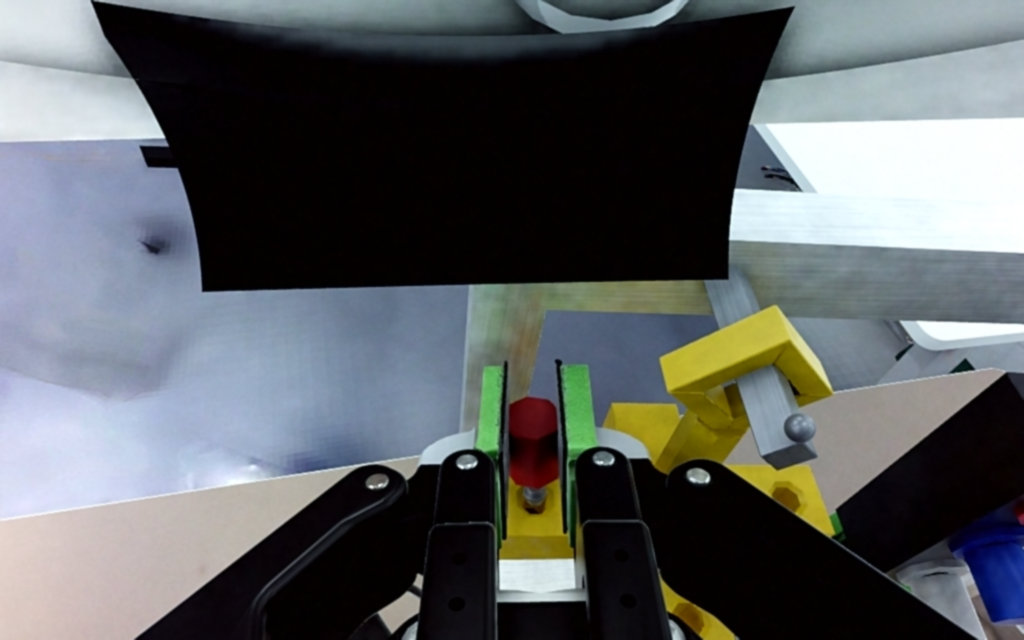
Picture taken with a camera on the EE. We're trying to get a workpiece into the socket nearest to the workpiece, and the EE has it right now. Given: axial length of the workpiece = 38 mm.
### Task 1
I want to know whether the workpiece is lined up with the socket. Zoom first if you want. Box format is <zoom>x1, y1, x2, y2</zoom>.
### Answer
<zoom>450, 420, 590, 560</zoom>
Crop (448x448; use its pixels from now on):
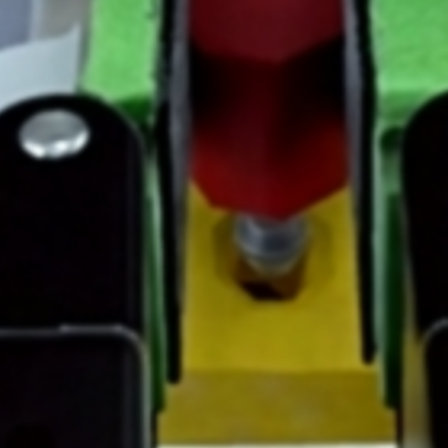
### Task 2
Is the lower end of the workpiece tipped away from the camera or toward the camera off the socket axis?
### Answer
Toward
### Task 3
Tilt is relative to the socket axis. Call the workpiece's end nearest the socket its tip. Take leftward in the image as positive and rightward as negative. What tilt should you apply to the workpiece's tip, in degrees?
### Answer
12°
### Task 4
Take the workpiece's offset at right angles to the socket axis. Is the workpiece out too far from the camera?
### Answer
No
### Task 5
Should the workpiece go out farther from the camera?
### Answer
Yes
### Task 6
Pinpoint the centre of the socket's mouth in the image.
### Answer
(273, 251)
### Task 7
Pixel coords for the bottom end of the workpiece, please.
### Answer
(272, 262)
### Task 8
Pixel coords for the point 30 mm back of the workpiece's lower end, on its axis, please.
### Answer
(264, 52)
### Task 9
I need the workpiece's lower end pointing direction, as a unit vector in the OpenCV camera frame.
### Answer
[0.05, 0.79, 0.61]
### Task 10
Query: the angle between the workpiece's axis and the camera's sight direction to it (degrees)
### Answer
36°
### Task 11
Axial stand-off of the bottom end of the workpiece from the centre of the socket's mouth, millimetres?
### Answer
2 mm
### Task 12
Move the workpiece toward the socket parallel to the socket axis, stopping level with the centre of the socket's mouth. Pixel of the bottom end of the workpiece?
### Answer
(269, 270)
